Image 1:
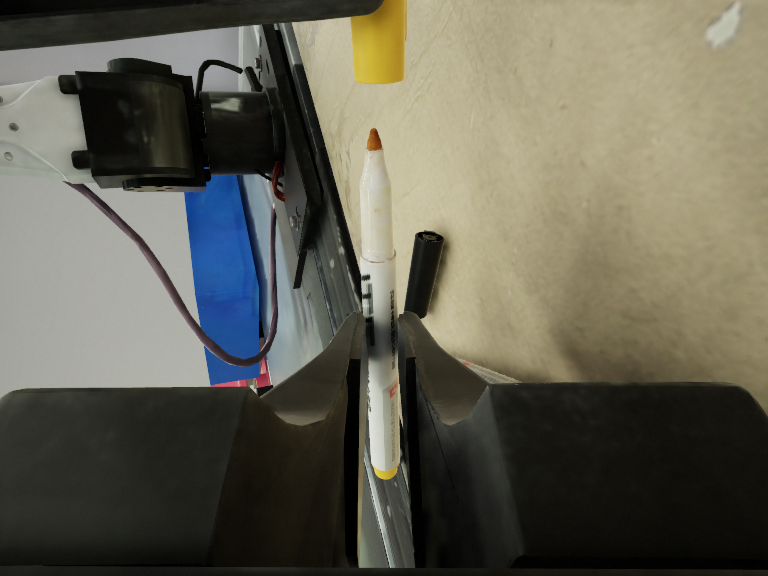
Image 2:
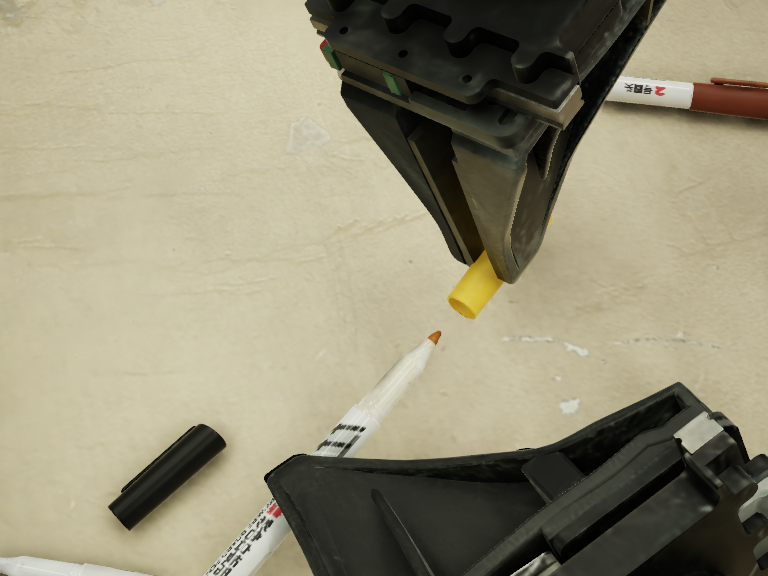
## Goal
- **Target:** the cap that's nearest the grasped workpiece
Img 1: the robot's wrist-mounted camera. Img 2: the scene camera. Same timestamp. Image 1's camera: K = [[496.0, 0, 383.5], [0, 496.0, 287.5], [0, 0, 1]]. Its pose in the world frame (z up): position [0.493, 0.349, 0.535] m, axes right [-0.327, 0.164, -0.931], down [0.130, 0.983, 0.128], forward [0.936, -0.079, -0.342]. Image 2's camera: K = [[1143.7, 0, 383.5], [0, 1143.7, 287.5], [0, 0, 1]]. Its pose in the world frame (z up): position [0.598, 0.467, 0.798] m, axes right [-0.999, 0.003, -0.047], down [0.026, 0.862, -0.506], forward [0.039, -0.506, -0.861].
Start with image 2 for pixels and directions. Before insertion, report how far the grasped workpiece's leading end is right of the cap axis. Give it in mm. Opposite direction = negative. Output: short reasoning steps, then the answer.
Leading end at (440, 331), cap at (461, 308)
Gap along the axis ≈ 10.3 mm
Pushed straight in, it lands at (460, 305)
Its miss has a component of 2.3 px left
Scale that way ≈ 3.29 px/mm
Offset = 2.3 / 3.29 = 0.7 mm
So: -0.7

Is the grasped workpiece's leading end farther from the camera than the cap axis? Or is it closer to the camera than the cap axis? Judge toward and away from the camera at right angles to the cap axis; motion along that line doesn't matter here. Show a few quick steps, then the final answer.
Image 2: leading end at (440, 331), cap at (461, 308)
Image 1: leading end at (373, 128), cap at (379, 79)
Let g be the gap along the axis, d the offset away from image 2's camera, and s the offset to the right in image 2
s ≈ -0.7 mm
In image 2 it looks 9.3 mm out along the axis: 0.95 g + 0.31 d = 9.3
In image 1 it looks -1.7 mm across the axis (right is positive): 0.8 d + 0.6 s = -1.7
Solving: g = 10.3 mm, d = -1.6 mm
So: closer

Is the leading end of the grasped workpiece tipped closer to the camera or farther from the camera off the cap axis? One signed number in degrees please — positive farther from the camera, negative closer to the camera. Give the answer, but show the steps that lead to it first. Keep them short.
If it were straight, the grasped workpiece would be seen about 74° from end-on
It's seen about 76° from end-on
Its tail end leans 76 - 74 = 2° farther from the camera, so its leading end points closer to the camera
So: -2
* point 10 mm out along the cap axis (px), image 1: (381, 126)
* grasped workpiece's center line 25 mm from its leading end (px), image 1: (377, 224)
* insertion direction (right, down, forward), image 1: [-0.03, -0.84, -0.54]
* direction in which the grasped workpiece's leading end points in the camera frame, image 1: [-0.02, -0.80, -0.60]
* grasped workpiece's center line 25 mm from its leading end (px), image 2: (386, 393)
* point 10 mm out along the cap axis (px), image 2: (441, 333)
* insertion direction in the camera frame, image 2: [0.60, -0.75, 0.28]
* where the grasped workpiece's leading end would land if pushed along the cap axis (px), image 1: (371, 80)

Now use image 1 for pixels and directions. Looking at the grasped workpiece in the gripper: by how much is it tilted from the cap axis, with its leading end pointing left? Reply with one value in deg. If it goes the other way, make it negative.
-1

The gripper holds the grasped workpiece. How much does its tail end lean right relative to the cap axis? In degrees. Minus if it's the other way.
-1
